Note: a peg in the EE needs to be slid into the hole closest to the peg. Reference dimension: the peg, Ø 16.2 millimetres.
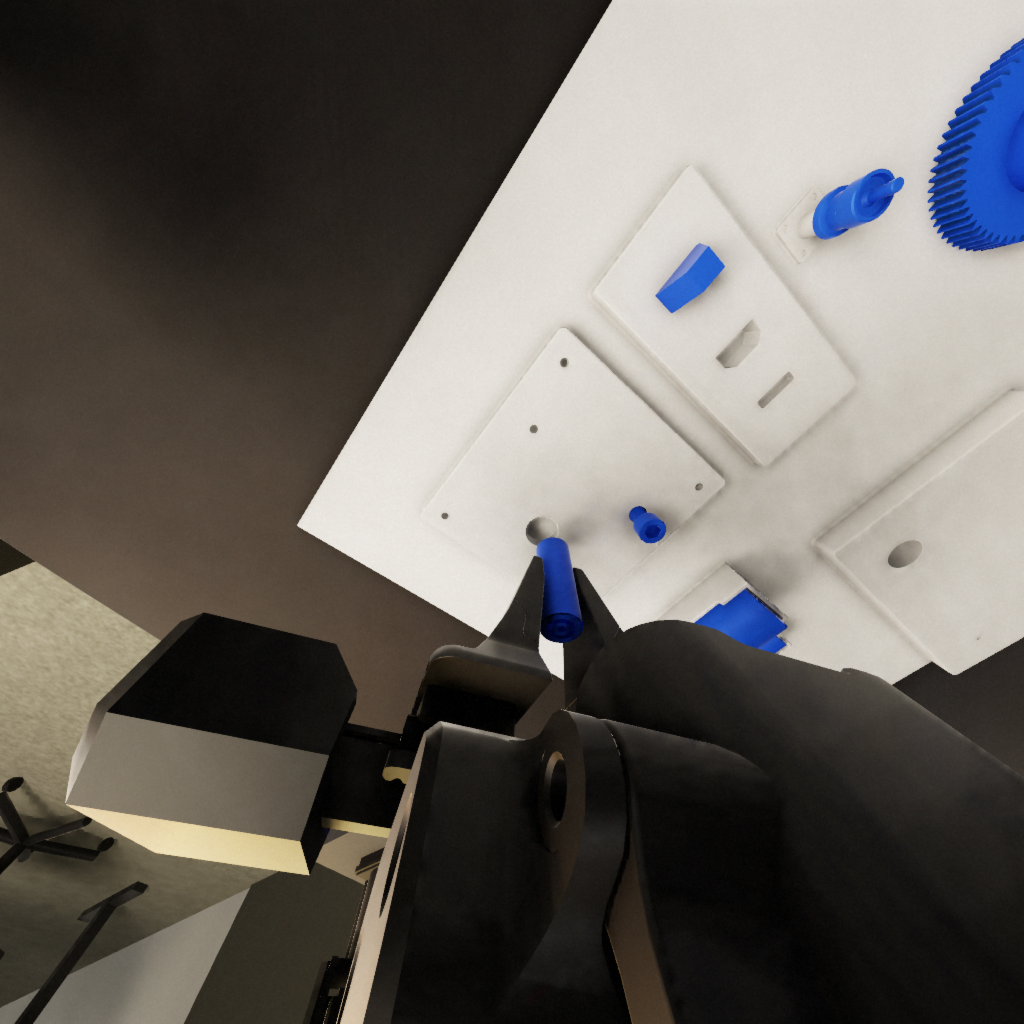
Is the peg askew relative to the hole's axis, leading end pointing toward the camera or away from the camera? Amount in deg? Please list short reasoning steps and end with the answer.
If it were straight, the peg would be seen about 31° from end-on
It's seen about 37° from end-on
Its tail end leans 37 - 31 = 6° away from the camera, so its leading end points toward the camera
=> 6° toward
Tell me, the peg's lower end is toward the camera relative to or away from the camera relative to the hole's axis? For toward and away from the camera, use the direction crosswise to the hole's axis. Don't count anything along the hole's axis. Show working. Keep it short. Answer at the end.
Leading end at (552, 550), hole at (542, 531)
Gap along the axis ≈ 11.2 mm
Pushed straight in, it lands at (549, 539)
Its miss has a component of 9.2 px away from the camera
Scale that way ≈ 1.68 px/mm
Offset = 9.2 / 1.68 = 5.5 mm
=> away
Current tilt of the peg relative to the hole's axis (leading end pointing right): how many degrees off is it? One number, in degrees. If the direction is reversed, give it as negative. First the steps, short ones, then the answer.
Leading end at (552, 550)
30 mm back along its center line: (557, 593)
If it were straight, that would be at (561, 586)
The difference has a component of 6.0 px left
At about 2.41 px/mm, that's 6.0 / 2.41 = 2.5 mm
Its tail end leans asin(2.5 / 30) = 5° that way, so its leading end points right
=> 5
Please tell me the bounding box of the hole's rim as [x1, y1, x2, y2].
[525, 516, 558, 546]
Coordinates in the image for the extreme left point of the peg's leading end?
(536, 553)
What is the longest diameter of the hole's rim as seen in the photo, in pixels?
33
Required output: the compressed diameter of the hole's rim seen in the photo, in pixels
29
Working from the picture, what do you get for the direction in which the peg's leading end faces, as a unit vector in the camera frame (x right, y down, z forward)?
[0.04, -0.50, 0.86]
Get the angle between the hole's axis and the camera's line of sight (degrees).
28
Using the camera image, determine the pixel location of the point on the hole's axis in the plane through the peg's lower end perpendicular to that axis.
(544, 542)
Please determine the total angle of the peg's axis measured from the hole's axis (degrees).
7
